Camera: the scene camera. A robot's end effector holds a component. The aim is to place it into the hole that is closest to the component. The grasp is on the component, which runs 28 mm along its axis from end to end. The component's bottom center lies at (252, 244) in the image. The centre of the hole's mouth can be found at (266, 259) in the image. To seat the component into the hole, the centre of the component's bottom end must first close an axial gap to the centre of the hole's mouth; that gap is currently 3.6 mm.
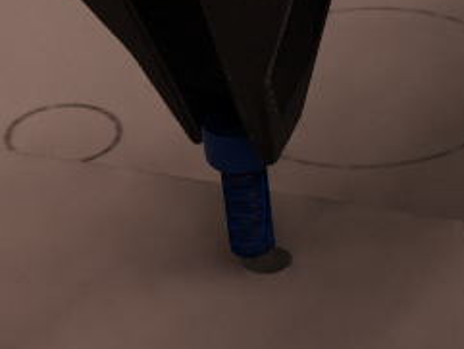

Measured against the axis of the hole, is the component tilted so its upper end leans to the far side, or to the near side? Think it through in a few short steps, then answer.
Bottom at (252, 244)
20 mm back along its center line: (241, 154)
If it were straight, that would be at (246, 150)
The difference has a component of 3.7 px to the near side
At about 2.95 px/mm, that's 3.7 / 2.95 = 1.3 mm
Its upper end leans asin(1.3 / 20) = 4° that way, so its bottom points to the far side
Answer: near side

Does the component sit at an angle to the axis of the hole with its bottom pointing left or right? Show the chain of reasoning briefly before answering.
Bottom at (252, 244)
20 mm back along its center line: (241, 154)
If it were straight, that would be at (246, 150)
The difference has a component of 5.2 px left
At about 5.61 px/mm, that's 5.2 / 5.61 = 0.9 mm
Its upper end leans asin(0.9 / 20) = 3° that way, so its bottom points right
Answer: right

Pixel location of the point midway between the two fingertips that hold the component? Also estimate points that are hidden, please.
(245, 126)

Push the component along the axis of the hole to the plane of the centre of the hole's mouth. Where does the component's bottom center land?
(253, 260)
